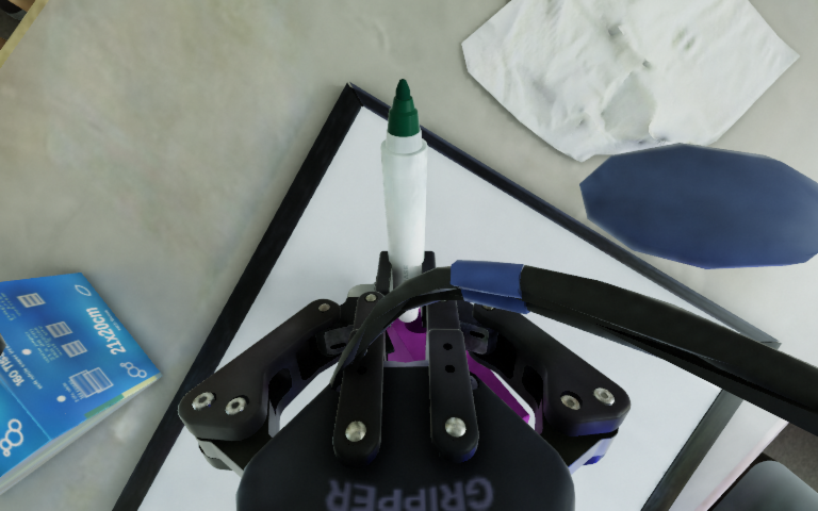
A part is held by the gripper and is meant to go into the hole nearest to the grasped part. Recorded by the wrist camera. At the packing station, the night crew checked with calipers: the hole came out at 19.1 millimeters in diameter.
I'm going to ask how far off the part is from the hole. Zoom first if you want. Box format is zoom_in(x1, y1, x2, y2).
zoom_in(330, 240, 470, 380)
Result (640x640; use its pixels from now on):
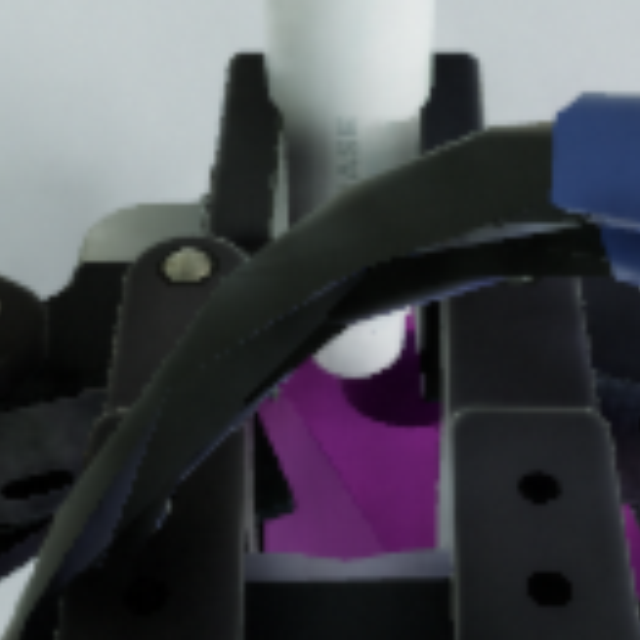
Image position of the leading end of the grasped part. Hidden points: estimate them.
(354, 339)
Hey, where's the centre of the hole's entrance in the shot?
(409, 377)
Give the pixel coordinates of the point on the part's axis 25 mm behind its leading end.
(352, 226)
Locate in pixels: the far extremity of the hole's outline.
(408, 331)
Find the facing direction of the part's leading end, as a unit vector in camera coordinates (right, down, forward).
[0.01, 0.69, 0.72]
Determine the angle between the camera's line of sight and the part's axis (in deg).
33
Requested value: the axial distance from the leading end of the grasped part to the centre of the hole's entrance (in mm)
3.2
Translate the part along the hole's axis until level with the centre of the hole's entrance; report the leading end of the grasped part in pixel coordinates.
(354, 357)
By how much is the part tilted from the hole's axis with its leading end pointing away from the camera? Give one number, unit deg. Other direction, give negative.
16
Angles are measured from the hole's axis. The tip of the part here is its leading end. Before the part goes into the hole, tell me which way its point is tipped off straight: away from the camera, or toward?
Away
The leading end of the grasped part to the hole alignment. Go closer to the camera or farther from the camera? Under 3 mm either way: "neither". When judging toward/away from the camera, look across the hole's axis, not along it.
Closer
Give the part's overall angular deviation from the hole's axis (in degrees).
16
